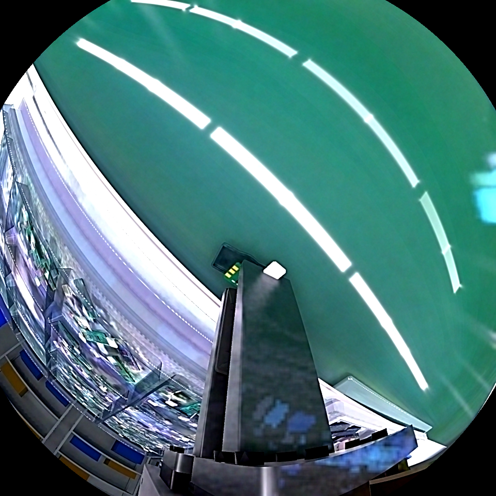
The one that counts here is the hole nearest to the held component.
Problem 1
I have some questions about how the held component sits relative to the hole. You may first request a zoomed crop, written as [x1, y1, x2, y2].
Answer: [180, 210, 320, 350]
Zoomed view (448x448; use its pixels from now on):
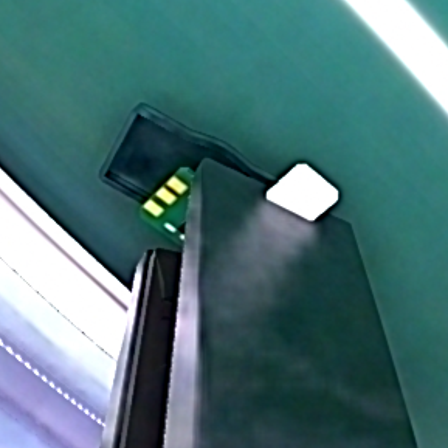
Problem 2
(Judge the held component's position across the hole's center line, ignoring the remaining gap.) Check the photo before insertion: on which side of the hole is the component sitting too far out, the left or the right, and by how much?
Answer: The right, 7.1 mm
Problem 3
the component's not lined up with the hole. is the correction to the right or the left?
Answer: to the left
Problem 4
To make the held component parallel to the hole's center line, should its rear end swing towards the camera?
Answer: Yes
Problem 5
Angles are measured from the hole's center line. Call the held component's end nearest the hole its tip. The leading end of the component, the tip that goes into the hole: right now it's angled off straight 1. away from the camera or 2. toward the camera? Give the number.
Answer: 2
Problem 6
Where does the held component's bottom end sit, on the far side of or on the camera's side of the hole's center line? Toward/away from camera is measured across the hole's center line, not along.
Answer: Far side
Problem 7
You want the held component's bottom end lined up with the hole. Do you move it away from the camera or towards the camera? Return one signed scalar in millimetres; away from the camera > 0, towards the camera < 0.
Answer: -2.4
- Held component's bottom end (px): (234, 242)
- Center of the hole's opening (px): (199, 189)
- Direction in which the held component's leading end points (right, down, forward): [0.09, -0.45, 0.89]
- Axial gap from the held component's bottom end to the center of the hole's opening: 13.8 mm
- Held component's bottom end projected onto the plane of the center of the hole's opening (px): (237, 210)
